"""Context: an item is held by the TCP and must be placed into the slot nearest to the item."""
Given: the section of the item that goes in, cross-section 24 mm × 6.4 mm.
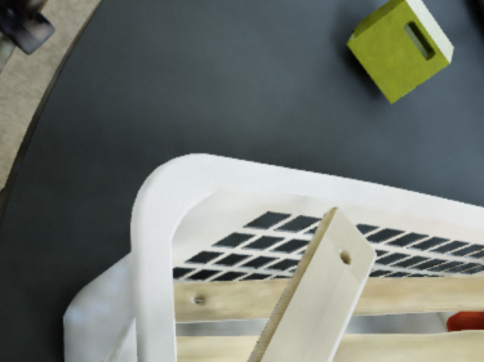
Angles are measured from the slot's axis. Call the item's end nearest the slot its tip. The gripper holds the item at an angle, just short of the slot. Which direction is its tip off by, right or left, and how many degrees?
Right, 5 degrees
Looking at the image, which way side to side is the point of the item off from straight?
Right
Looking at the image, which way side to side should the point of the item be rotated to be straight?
Left
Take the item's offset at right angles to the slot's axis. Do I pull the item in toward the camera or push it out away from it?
Pull it in toward the camera, 3 mm.
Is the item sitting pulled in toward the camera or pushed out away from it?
Pushed out away from the camera, 3 mm.
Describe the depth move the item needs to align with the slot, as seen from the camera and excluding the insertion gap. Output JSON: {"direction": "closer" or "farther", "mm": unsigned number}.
{"direction": "closer", "mm": 3}
